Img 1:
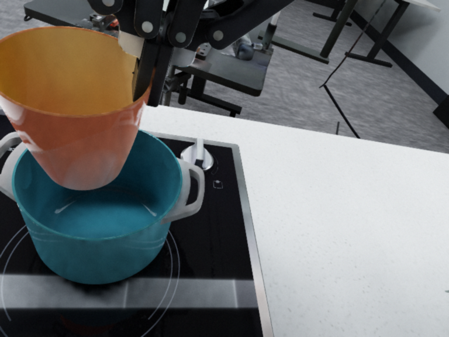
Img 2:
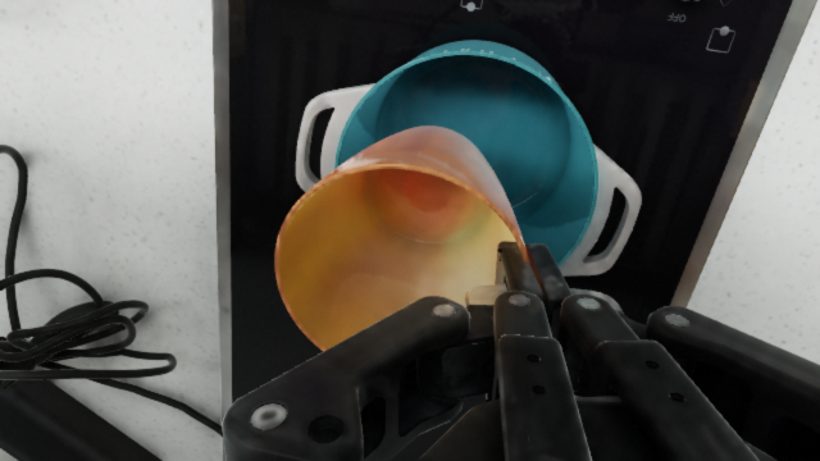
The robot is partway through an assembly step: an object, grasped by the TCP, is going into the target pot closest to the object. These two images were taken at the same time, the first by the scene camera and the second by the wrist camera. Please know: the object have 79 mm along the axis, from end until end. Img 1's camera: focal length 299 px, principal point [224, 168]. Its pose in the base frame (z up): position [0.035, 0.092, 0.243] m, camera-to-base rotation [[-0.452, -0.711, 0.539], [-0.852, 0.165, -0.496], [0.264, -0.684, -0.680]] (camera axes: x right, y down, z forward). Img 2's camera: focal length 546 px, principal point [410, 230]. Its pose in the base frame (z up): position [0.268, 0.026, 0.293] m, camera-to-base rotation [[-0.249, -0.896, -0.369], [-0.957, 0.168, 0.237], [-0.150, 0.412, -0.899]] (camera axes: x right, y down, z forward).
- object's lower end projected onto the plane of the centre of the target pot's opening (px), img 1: [86, 166]
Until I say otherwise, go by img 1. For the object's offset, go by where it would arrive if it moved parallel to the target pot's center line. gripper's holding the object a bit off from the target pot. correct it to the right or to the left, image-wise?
to the right
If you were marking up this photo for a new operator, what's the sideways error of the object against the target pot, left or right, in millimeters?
Left, 12.6 mm
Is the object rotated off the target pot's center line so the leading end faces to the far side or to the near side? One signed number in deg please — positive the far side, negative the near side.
4
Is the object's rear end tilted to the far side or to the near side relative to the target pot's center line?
near side
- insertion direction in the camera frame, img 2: [0.15, -0.41, 0.90]
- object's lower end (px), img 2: [431, 181]
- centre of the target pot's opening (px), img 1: [105, 170]
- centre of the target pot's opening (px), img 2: [461, 188]
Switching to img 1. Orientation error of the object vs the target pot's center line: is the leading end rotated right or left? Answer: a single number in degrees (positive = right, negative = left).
1
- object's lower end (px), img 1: [85, 162]
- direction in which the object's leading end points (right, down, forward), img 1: [-0.27, 0.63, 0.73]
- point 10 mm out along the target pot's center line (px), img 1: [104, 161]
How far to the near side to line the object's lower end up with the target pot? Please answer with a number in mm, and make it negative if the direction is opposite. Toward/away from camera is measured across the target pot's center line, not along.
5.0
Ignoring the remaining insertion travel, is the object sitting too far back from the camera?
Yes.
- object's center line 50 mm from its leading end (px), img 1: [80, 108]
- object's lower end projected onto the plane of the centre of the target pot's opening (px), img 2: [432, 178]
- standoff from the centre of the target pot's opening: 4.3 mm
